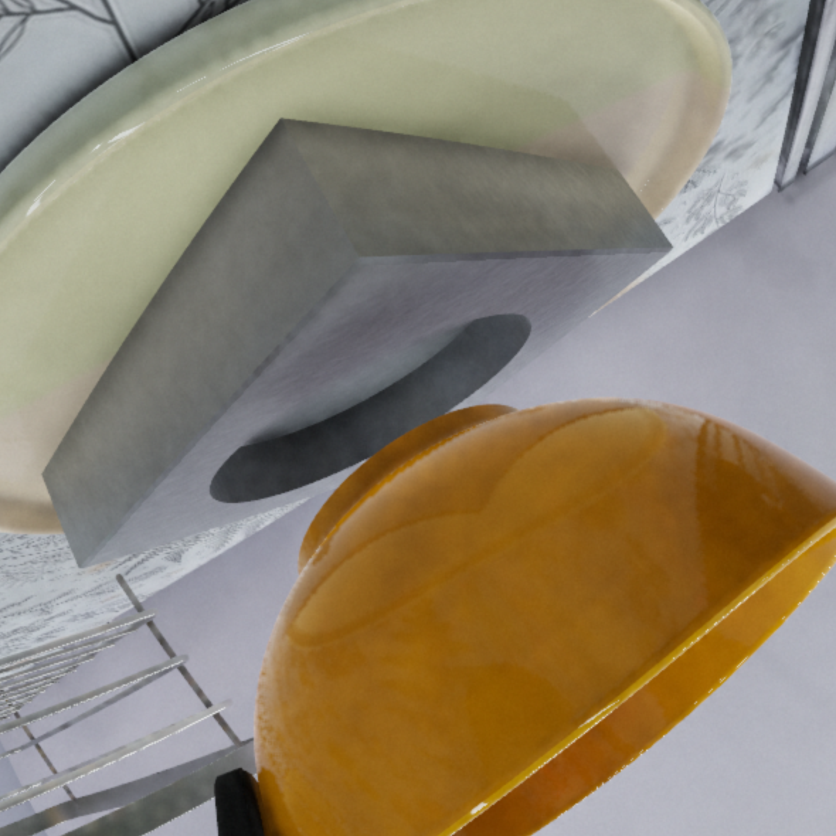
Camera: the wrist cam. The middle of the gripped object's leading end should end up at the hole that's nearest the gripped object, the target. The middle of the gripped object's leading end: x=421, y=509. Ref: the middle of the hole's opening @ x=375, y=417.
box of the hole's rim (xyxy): [209, 314, 530, 503]
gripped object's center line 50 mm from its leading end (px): x=586, y=716
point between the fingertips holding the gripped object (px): x=284, y=789
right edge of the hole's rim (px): x=531, y=331
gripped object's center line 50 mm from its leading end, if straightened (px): x=552, y=732
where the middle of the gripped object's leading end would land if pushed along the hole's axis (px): x=355, y=389

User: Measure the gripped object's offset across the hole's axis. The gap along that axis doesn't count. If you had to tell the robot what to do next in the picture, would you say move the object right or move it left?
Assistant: I'd say move it right.

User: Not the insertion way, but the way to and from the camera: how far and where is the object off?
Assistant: 29.7 mm too close to the camera

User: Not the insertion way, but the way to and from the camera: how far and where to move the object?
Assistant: 29.7 mm farther from the camera

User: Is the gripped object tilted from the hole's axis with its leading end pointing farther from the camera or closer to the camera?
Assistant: farther

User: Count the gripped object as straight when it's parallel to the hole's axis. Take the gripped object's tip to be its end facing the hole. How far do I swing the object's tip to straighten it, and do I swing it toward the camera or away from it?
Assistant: 21°, toward the camera

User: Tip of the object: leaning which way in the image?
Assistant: Left

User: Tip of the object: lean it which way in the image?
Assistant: Right
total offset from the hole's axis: 0.0298 m
